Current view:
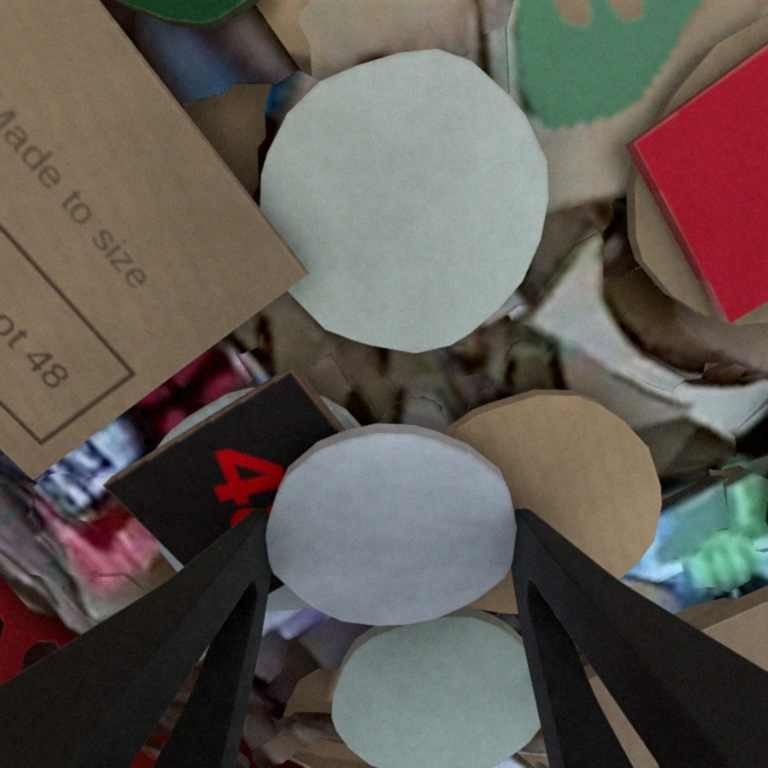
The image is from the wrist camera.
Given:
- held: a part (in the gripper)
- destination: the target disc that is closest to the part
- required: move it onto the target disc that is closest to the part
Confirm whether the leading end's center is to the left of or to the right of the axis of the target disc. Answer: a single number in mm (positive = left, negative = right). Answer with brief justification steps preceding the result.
Leading end at (391, 530), target disc at (531, 515)
Gap along the axis ≈ 3.4 mm
Pushed straight on, it lands at (391, 521)
Its miss has a component of 137.0 px left
Scale that way ≈ 4.41 px/mm
Offset = 137.0 / 4.41 = 31.1 mm
So: 31.1
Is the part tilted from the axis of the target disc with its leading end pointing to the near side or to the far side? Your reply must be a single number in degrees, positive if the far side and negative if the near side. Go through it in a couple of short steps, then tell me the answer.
Leading end at (391, 530)
10 mm back along its center line: (393, 564)
If it were straight, that would be at (392, 559)
The difference has a component of 4.8 px to the far side
At about 4.13 px/mm, that's 4.8 / 4.13 = 1.2 mm
Its tail end leans asin(1.2 / 10) = 7° that way, so its leading end points to the near side
So: -7
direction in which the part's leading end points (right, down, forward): [-0.02, -0.43, 0.90]
